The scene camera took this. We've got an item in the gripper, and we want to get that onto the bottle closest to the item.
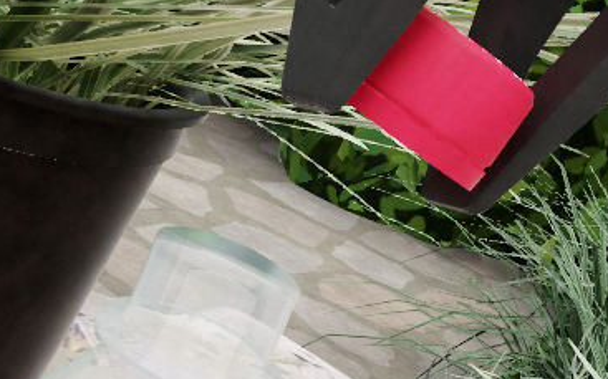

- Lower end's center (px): (389, 131)
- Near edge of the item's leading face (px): (394, 137)
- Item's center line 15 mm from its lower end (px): (446, 53)
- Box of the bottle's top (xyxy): [155, 225, 300, 302]
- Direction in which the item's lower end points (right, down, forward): [-0.58, 0.80, 0.16]
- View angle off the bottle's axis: 73°
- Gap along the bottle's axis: 28.7 mm
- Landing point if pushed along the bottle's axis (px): (316, 288)
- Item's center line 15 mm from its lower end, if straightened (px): (430, 44)
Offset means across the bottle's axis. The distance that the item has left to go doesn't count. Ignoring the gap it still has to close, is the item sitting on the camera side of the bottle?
No
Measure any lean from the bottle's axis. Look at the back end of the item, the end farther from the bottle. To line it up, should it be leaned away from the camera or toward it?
Toward it
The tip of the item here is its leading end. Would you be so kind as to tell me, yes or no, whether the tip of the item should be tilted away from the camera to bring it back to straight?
Yes
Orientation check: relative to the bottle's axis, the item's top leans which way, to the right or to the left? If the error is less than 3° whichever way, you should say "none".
Right
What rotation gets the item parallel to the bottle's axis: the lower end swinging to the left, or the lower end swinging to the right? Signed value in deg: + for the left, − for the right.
-12
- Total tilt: 14°
